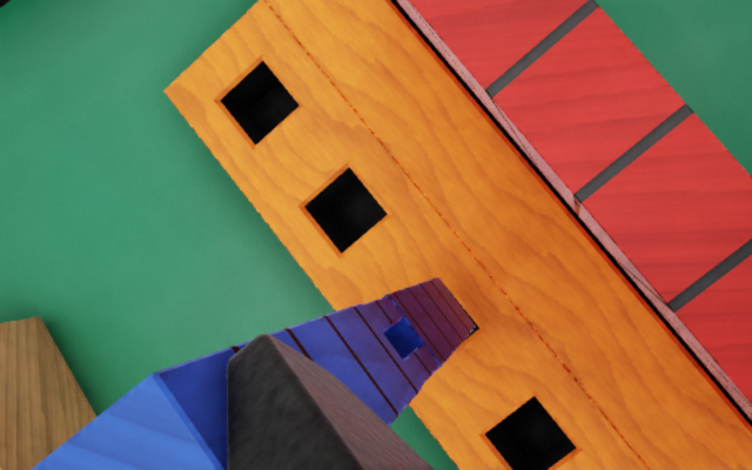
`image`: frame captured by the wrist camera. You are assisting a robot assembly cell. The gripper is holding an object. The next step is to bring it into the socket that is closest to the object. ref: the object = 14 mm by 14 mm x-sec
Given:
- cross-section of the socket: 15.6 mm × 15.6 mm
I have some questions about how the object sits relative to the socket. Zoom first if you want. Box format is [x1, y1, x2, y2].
[360, 210, 540, 390]
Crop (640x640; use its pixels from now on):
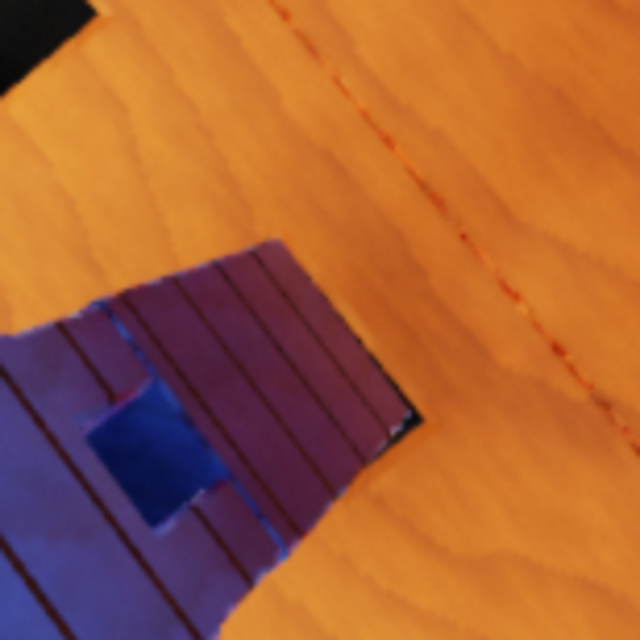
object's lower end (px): (259, 390)
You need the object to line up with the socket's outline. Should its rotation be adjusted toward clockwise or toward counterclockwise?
It should be adjusted toward counterclockwise.
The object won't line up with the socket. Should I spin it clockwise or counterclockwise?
Spin it 2° counterclockwise.
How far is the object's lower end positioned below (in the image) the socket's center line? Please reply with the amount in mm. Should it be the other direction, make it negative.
-2.7
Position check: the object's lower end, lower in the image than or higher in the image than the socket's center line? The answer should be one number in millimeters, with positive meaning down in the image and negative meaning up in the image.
-2.7
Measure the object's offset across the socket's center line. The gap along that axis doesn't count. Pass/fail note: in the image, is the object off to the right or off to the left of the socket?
Off to the right
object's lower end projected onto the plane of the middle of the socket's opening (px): (297, 364)
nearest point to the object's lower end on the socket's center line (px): (225, 431)
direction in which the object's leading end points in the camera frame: [0.20, 0.00, 0.98]
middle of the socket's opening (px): (266, 402)
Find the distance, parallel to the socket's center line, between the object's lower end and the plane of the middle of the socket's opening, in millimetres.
Can't tell exactly when looking along the axis: about 7 to 29 mm. A look from the side would help.
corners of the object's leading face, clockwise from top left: (107, 367), (279, 235), (413, 413), (239, 544)
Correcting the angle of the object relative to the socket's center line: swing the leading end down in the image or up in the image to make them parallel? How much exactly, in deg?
up, 1°
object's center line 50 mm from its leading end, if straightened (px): (85, 506)
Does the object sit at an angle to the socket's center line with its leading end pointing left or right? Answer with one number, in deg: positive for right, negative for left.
-2
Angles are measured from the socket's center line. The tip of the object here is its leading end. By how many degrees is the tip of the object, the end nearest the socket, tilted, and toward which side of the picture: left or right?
2° to the left
